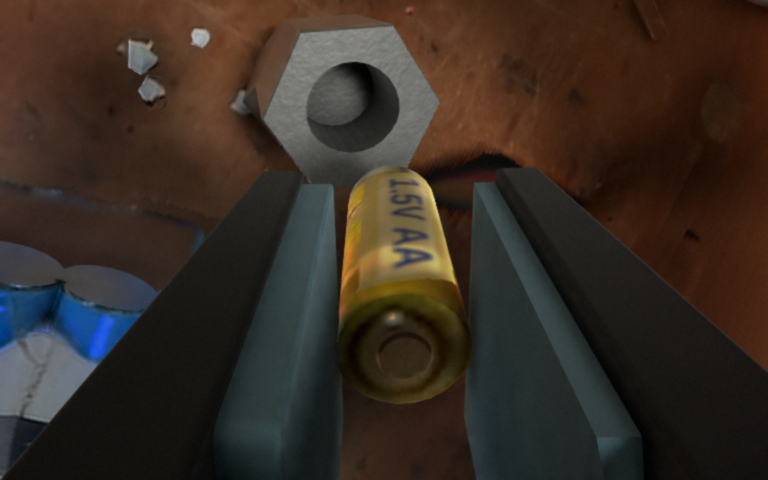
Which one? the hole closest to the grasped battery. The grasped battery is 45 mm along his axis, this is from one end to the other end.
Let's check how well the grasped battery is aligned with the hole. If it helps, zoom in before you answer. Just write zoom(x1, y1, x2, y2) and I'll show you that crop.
zoom(200, 0, 620, 420)
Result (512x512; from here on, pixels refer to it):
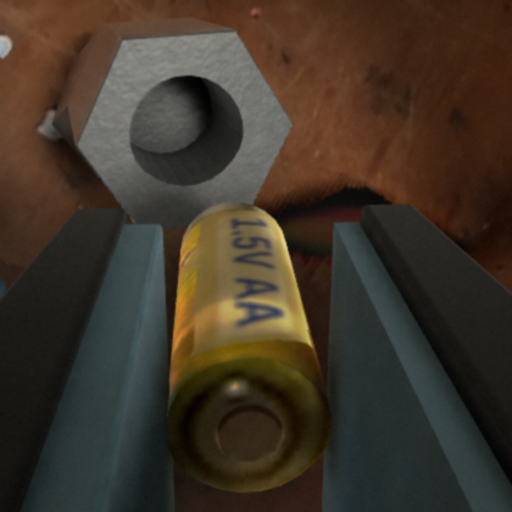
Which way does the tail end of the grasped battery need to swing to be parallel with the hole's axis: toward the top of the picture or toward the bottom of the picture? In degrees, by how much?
up, 1.3°
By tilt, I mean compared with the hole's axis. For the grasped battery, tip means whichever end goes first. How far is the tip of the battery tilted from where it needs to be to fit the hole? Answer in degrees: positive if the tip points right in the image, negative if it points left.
+10.9°
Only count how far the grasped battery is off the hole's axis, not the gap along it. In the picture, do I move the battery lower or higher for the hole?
Move it higher in the picture.
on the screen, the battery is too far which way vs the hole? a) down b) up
a
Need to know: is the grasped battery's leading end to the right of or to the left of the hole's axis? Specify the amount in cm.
right, 0.14 cm
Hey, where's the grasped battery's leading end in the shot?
[233, 250]
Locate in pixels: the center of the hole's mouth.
[187, 135]
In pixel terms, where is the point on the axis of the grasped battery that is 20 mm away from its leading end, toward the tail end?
[239, 311]
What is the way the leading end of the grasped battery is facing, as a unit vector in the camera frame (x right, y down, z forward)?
[-0.02, -0.39, 0.92]
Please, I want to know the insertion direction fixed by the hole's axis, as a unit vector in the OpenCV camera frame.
[-0.21, -0.36, 0.91]
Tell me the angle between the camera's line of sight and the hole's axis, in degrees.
14.0°
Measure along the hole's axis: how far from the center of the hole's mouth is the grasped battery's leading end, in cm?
Can't tell exactly when looking along the axis: roughly 2.50 to 3.90 cm. A side view would settle it.
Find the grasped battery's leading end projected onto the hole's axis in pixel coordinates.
[223, 174]
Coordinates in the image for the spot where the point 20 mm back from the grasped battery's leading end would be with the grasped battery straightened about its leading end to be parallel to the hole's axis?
[272, 306]
